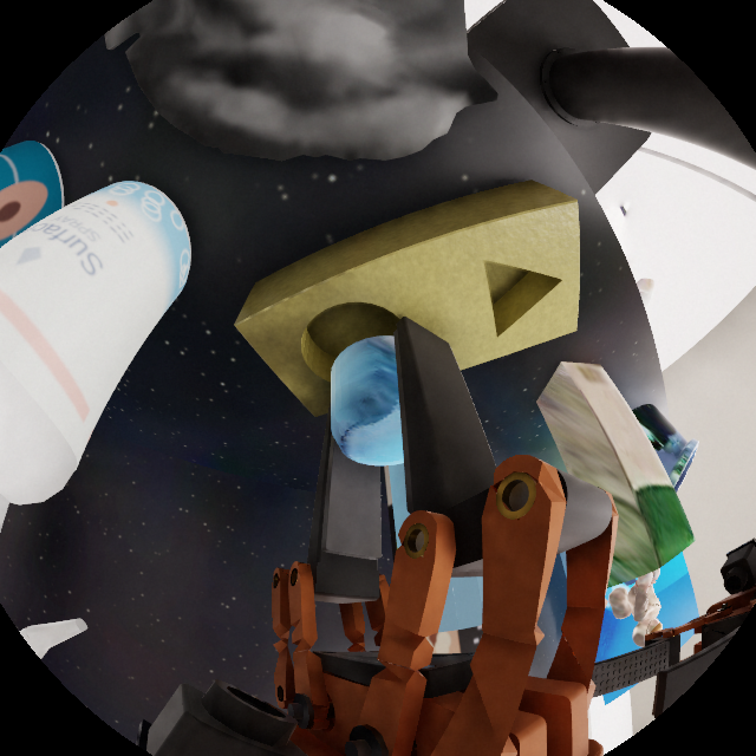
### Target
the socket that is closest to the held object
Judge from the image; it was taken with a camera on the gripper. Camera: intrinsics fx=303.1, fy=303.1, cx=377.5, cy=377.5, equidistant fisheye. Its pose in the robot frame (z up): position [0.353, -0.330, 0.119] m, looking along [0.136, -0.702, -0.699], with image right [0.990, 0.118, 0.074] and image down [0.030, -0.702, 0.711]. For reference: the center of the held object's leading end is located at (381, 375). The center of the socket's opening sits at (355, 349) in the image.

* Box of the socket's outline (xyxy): [301, 302, 409, 386]
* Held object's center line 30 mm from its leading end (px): (390, 441)
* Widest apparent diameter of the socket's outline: 109 px
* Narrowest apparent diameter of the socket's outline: 84 px
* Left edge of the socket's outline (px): (302, 353)
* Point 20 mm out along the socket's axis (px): (357, 389)
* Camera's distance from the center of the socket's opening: 11.2 cm
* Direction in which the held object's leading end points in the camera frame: [-0.10, -0.72, 0.68]
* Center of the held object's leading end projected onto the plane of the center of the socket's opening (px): (380, 367)
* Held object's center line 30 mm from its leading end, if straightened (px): (388, 441)
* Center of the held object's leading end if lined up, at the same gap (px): (356, 356)
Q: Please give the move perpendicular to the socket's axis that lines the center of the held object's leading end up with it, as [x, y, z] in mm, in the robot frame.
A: [-10.4, 9.1, 0.0]
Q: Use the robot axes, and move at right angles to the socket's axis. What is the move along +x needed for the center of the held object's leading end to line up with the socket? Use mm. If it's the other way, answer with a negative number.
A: -10.4
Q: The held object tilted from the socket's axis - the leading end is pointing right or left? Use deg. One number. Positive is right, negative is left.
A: -1
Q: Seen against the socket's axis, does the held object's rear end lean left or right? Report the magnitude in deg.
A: Right, 1°
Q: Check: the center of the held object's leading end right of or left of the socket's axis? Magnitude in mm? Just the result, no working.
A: Right, 8.9 mm
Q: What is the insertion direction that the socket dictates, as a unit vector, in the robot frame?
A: [0.00, 0.00, -1.00]
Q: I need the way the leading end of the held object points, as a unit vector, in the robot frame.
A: [-0.02, 0.02, -1.00]
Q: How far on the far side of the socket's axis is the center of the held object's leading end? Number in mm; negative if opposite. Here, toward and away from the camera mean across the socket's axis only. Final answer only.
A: 10.5
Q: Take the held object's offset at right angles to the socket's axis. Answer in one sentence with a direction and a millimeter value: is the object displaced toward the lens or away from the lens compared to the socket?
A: It is displaced 10.5 mm away from the lens.
